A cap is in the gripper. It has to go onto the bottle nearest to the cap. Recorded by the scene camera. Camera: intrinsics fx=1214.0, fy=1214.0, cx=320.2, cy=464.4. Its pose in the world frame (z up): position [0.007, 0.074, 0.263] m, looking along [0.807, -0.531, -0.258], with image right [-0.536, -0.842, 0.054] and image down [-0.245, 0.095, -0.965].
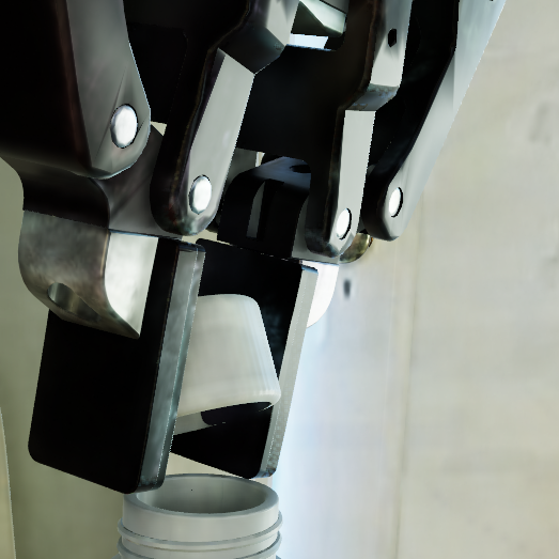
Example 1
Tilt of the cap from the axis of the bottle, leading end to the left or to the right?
Right

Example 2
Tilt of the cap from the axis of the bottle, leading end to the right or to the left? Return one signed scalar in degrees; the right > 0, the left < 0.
15

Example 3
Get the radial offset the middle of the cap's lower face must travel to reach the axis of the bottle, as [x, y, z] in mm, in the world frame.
[-1.8, -1.1, 0.0]

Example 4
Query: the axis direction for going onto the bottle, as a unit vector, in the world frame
[0.00, 0.00, -1.00]

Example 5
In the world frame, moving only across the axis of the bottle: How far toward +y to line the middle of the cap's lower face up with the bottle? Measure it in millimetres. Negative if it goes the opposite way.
-1.1

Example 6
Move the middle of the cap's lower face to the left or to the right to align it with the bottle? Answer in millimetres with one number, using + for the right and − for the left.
1.8

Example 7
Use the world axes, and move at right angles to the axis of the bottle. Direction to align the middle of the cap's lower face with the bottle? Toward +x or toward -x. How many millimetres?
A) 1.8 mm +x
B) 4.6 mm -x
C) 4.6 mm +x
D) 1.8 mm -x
D

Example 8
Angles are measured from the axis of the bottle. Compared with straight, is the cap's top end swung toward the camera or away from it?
The top end is swung away from the camera.

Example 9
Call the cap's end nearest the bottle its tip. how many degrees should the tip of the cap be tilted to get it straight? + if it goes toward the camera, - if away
-19°

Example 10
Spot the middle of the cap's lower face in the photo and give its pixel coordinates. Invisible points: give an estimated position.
(192,422)

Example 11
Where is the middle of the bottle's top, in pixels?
(201,493)

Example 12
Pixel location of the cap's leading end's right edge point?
(282,401)

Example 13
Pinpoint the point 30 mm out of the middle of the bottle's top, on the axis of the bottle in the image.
(207,309)

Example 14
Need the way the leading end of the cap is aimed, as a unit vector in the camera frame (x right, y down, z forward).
[0.24, 0.97, -0.04]

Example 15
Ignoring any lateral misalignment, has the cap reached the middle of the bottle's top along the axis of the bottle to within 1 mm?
No

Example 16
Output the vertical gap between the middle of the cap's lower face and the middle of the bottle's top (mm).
11.5

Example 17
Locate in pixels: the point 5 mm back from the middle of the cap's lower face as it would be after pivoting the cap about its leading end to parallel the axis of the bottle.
(193,392)

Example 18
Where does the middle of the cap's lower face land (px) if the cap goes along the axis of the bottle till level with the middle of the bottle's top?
(190,491)
